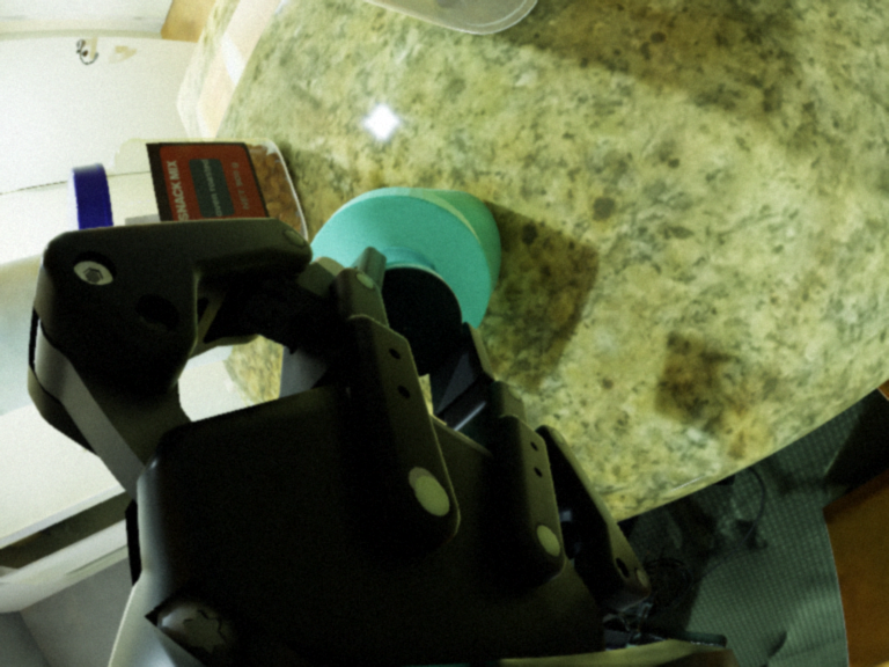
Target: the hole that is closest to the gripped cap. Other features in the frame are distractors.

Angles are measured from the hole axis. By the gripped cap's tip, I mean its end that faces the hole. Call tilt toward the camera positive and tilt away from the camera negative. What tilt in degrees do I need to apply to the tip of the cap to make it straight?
+11°

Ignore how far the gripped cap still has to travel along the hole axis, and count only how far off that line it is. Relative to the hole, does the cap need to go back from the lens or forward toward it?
Back from the lens, 6 mm.

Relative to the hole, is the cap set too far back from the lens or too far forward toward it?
Too far forward toward the lens, 6 mm.

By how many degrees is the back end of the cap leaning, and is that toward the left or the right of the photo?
7°, toward the right.

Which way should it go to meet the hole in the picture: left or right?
Left

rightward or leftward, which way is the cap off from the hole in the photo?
rightward

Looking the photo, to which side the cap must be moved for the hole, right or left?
Left
